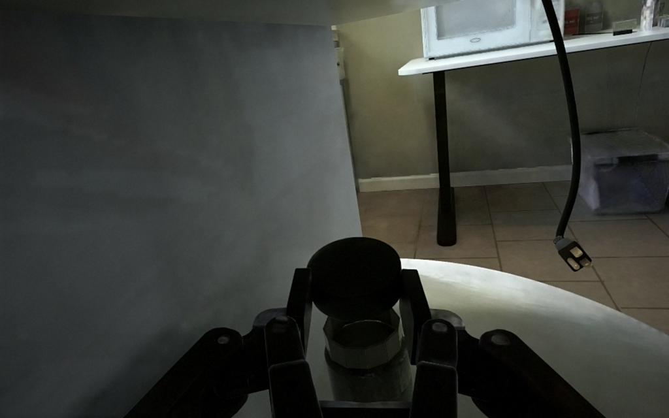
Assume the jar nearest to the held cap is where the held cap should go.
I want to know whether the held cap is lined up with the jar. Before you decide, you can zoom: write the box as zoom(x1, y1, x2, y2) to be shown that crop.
zoom(270, 220, 440, 390)
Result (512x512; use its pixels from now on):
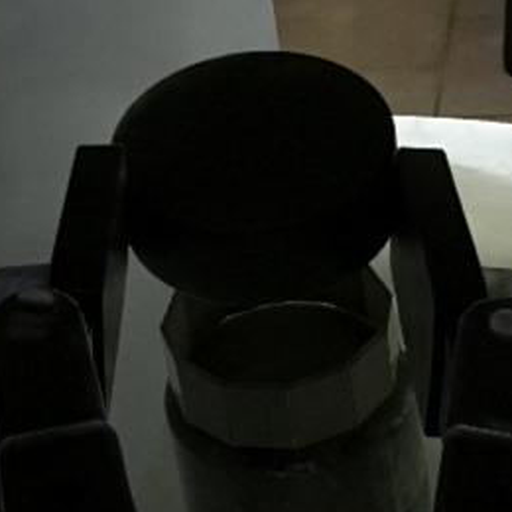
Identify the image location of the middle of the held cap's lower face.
x=260, y=203
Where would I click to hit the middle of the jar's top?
x=275, y=311
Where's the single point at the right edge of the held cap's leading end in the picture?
x=399, y=180
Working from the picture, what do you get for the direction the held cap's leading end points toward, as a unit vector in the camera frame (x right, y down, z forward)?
[0.15, 0.84, 0.53]
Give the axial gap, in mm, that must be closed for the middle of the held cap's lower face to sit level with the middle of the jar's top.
21 mm
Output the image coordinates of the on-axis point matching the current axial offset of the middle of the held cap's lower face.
x=258, y=203
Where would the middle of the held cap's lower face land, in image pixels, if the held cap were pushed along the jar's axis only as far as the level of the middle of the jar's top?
x=277, y=311
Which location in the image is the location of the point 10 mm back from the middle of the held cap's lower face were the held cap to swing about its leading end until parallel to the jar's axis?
x=252, y=148
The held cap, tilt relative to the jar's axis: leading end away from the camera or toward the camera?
away
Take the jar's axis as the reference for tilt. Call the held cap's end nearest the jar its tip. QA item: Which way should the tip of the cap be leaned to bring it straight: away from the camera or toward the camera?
The tip should be leaned 11° toward the camera.
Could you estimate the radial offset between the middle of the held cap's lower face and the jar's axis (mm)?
0 mm
